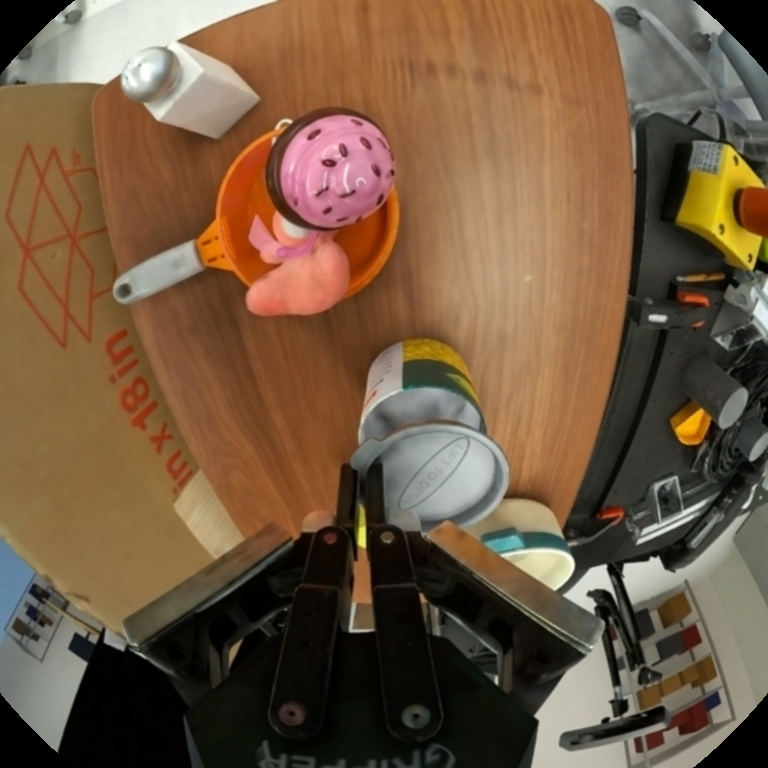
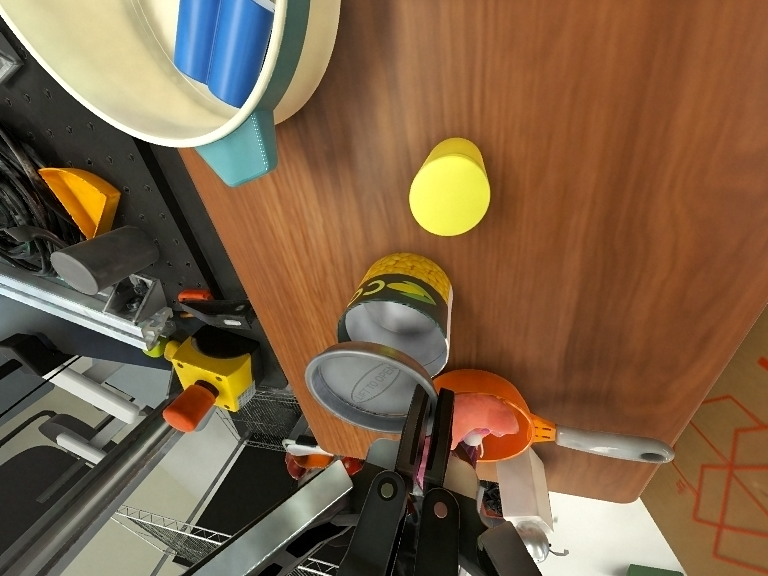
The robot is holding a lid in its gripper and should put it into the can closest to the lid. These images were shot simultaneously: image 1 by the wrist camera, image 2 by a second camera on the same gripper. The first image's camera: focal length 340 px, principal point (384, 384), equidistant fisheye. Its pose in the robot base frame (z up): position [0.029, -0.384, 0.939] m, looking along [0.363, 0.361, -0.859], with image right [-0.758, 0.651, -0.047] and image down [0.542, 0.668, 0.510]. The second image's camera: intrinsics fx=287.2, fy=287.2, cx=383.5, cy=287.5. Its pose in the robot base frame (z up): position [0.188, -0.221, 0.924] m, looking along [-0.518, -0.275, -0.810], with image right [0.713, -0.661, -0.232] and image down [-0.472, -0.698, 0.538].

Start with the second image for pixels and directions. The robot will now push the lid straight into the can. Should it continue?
Not yet. Swing the lid's rear end 5.7 degrees towards the camera, pivoting on its leading end. Move the lid 2.5 mm right and 1.1 mm towards the camera. Then slide it straight in.
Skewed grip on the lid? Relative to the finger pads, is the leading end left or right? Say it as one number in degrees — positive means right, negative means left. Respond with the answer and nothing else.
-3.9
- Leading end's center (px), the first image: (431, 475)
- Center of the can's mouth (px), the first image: (423, 440)
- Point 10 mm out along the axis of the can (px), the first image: (424, 453)
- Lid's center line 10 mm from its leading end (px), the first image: (433, 490)
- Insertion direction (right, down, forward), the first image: [0.05, -0.51, 0.86]
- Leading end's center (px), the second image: (374, 380)
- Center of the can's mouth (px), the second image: (390, 346)
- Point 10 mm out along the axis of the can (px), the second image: (386, 359)
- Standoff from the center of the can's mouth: 24.8 mm
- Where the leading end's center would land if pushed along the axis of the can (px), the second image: (385, 346)
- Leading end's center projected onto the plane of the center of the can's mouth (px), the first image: (428, 439)
